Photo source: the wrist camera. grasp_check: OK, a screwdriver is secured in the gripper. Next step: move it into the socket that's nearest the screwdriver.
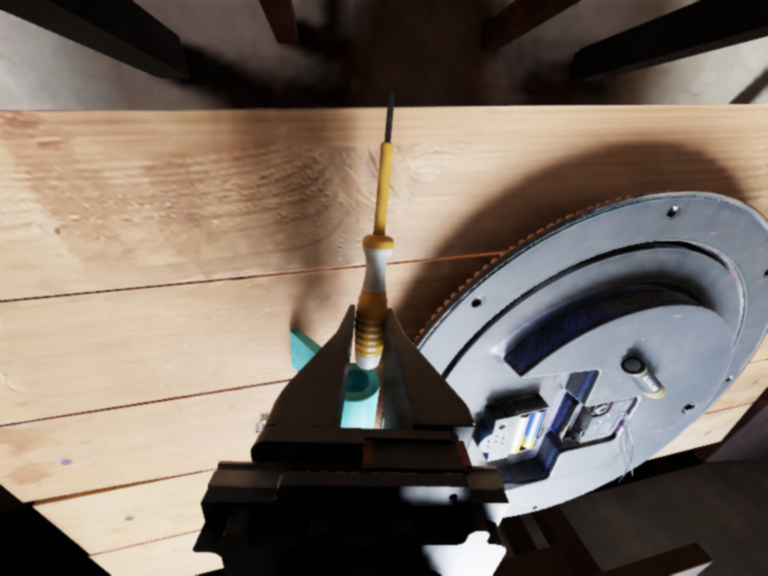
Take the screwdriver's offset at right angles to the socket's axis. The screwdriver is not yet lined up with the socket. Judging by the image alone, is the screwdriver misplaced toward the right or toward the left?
Toward the right
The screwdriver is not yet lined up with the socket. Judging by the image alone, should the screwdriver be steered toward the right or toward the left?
Toward the left
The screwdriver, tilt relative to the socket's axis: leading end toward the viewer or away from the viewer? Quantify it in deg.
Toward, 9°
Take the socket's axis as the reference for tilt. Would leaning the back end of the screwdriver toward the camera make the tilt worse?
No
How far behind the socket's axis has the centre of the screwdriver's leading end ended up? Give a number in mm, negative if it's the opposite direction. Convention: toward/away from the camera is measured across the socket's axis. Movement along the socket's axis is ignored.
+4.1
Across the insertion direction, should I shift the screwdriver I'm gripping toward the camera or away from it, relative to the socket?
I should shift it toward the camera.
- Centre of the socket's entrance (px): (354, 380)
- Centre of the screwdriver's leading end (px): (366, 364)
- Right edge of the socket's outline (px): (369, 381)
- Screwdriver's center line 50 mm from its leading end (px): (374, 284)
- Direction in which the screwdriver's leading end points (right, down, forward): [-0.10, 0.95, 0.29]
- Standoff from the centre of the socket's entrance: 9.0 mm
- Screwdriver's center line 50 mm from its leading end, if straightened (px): (375, 290)
